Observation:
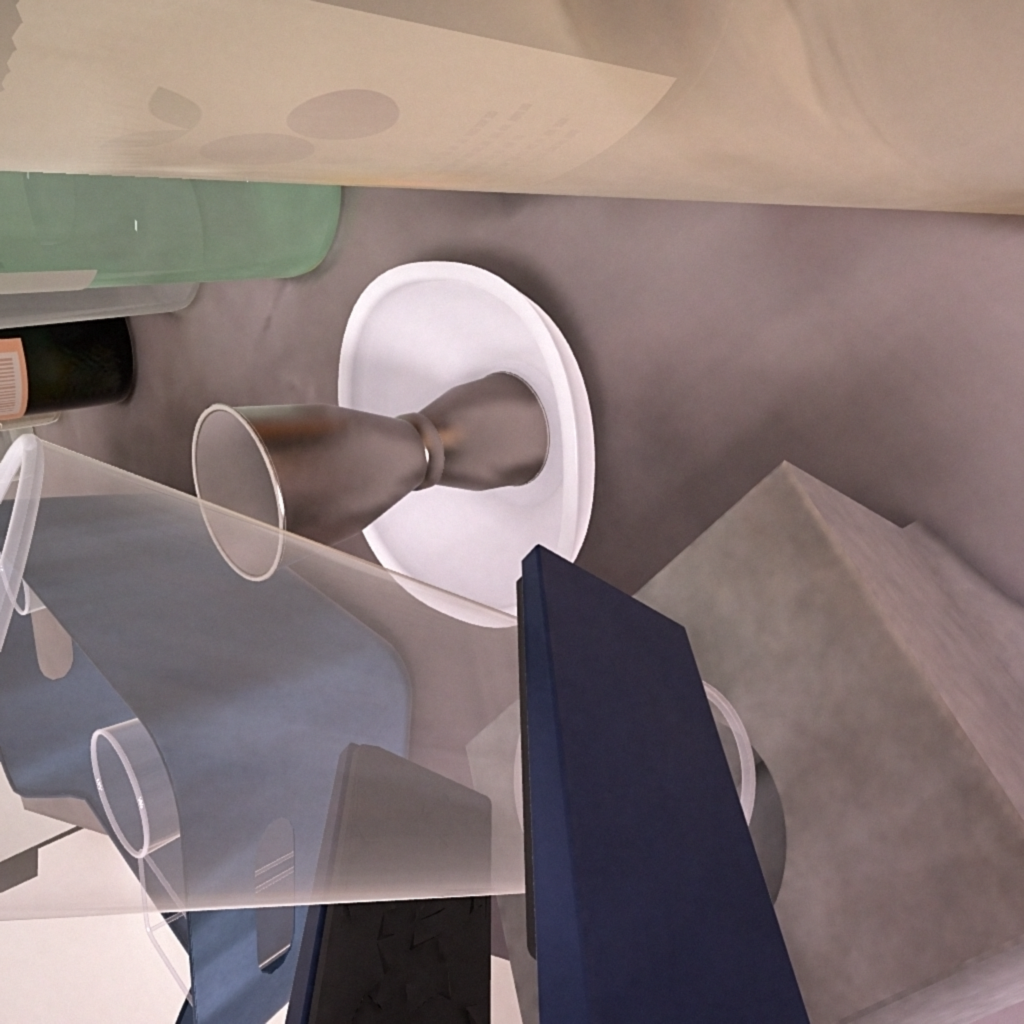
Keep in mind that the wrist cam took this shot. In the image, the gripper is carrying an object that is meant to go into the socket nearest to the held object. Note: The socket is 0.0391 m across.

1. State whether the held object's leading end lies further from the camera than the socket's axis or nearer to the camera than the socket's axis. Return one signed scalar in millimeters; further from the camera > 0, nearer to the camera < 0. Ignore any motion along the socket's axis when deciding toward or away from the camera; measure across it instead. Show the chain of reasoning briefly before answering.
Leading end at (672, 778), socket at (685, 834)
Gap along the axis ≈ 7.7 mm
Pushed straight in, it lands at (701, 784)
Its miss has a component of 11.3 px nearer to the camera
Scale that way ≈ 4.69 px/mm
Offset = 11.3 / 4.69 = 2.4 mm
Answer: -2.4

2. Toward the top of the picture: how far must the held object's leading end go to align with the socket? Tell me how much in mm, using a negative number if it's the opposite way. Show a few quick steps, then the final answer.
Leading end at (672, 778), socket at (685, 834)
Gap along the axis ≈ 7.7 mm
Pushed straight in, it lands at (701, 784)
Its miss has a component of 51.4 px toward the top of the picture
Scale that way ≈ 6.17 px/mm
Offset = 51.4 / 6.17 = 8.3 mm
Answer: -8.3
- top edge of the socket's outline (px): (697, 717)
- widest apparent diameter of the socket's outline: 247 px
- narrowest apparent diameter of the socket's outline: 182 px
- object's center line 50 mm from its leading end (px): (420, 737)
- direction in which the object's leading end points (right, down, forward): [0.77, 0.29, 0.57]
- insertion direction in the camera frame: [0.77, 0.31, 0.56]
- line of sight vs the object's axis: 41°
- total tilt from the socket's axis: 1°
